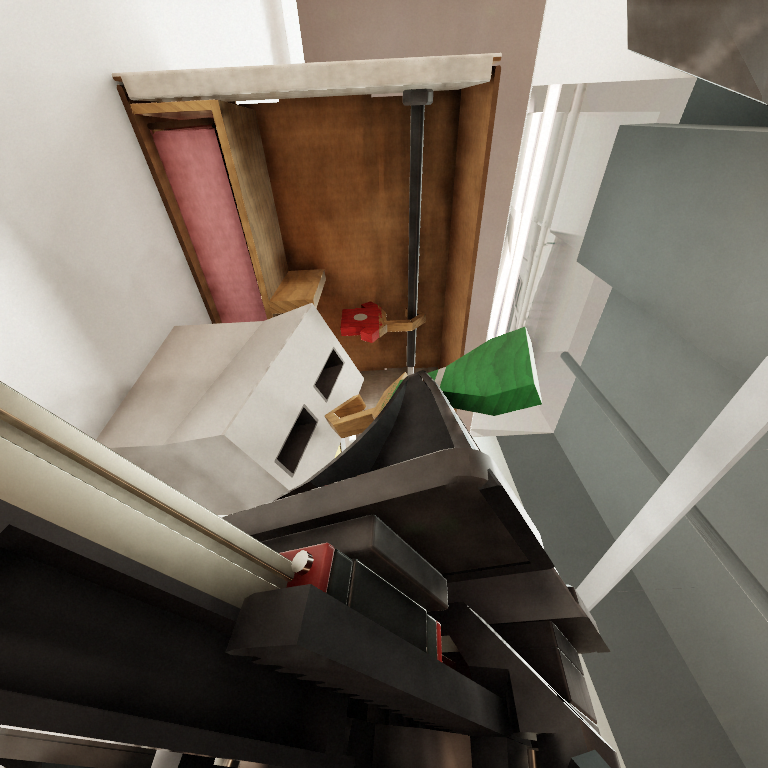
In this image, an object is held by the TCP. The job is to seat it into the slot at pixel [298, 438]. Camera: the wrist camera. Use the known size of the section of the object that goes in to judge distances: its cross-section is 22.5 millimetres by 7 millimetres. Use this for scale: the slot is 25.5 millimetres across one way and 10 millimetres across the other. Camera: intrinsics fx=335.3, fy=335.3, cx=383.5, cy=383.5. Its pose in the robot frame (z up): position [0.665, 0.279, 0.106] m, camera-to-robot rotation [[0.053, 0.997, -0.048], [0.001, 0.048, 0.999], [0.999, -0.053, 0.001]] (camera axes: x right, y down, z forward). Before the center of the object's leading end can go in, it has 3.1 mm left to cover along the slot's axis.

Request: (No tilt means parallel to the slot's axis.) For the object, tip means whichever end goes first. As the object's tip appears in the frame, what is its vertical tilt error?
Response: Tip tilted down

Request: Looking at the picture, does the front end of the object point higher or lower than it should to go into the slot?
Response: lower

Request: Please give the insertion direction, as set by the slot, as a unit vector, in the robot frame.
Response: [0.11, 0.47, -0.88]

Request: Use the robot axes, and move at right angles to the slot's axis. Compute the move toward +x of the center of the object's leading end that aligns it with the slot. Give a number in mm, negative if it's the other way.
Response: 5.0

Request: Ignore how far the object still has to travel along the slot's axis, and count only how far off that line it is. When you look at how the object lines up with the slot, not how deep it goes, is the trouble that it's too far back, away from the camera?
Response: Yes

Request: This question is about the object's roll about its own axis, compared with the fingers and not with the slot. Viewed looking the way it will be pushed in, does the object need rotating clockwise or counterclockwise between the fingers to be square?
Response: counterclockwise

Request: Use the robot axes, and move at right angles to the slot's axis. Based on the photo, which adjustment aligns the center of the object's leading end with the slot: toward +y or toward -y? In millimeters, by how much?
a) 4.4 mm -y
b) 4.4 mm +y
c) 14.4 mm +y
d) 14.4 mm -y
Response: d

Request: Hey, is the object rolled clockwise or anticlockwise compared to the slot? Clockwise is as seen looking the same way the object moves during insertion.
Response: Clockwise

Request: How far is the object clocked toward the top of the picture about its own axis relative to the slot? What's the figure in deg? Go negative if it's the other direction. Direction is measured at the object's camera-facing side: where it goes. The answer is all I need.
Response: 15

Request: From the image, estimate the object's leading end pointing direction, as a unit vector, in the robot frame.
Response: [0.22, 0.48, -0.85]

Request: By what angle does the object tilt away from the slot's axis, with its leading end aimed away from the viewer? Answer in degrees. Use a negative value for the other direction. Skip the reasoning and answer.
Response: 1

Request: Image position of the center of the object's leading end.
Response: (328, 421)

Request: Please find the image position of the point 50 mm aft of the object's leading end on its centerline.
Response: (432, 390)

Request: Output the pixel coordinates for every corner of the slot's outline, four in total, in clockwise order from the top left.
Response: (303, 406), (317, 421), (293, 474), (276, 459)

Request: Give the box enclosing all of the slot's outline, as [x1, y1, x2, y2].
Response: [276, 406, 317, 474]

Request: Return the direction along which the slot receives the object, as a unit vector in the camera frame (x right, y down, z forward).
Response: [-0.87, 0.18, 0.46]

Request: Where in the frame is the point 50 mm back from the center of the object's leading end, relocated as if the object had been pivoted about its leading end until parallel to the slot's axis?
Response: (436, 404)

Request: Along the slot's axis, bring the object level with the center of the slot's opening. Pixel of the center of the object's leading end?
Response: (322, 422)
